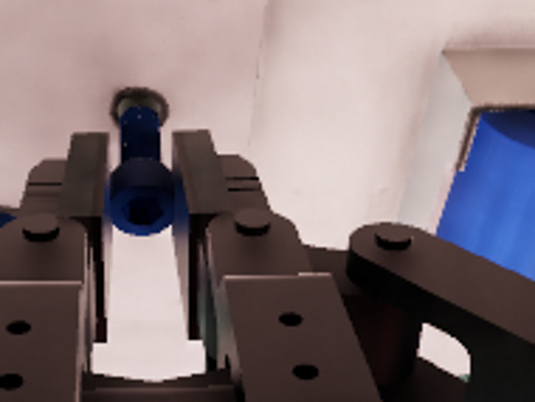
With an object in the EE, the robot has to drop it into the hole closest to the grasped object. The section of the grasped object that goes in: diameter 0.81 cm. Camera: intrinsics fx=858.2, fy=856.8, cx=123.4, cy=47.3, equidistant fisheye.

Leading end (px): (139, 120)
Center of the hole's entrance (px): (138, 111)
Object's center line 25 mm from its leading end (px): (142, 200)
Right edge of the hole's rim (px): (159, 110)
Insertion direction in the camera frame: [-0.02, -0.55, 0.84]
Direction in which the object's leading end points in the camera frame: [-0.01, -0.51, 0.86]
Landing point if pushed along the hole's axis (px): (138, 110)

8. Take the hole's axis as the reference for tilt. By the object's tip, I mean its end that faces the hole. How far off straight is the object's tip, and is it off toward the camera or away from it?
2°, away from the camera

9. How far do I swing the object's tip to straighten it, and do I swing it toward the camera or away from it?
2°, toward the camera
